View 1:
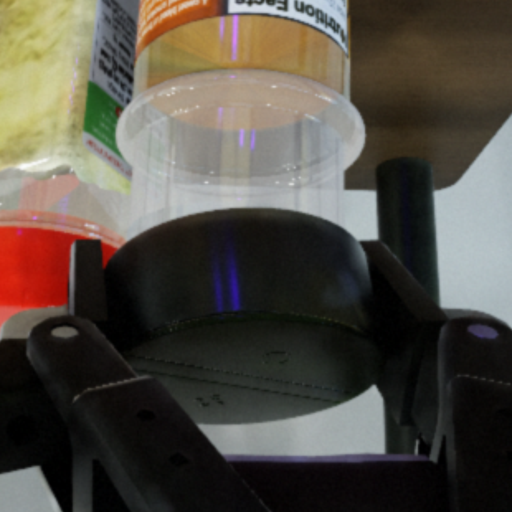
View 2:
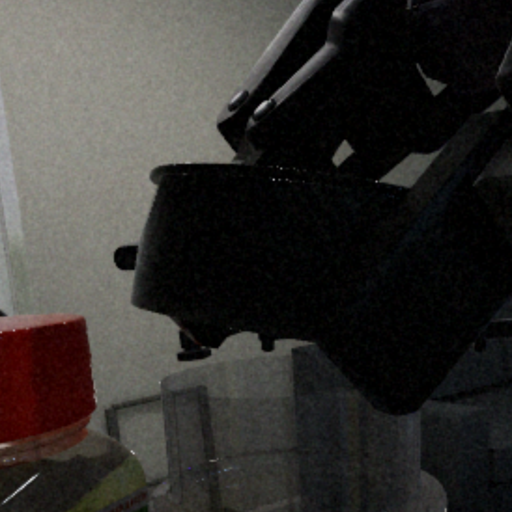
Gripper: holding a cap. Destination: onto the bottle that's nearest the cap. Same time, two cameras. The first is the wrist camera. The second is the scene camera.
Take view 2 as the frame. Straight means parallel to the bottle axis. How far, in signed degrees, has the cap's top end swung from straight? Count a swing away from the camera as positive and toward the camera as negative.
+3°

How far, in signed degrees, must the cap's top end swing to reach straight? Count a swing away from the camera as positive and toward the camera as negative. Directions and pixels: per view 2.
-3°

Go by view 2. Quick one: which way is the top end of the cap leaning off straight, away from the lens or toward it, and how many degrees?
Away from the lens, 3°

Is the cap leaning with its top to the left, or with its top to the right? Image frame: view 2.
Top to the right

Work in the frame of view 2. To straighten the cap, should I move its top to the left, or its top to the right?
Top to the left

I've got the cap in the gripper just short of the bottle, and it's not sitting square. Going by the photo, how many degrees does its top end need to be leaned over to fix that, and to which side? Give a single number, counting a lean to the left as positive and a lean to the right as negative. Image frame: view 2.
13°
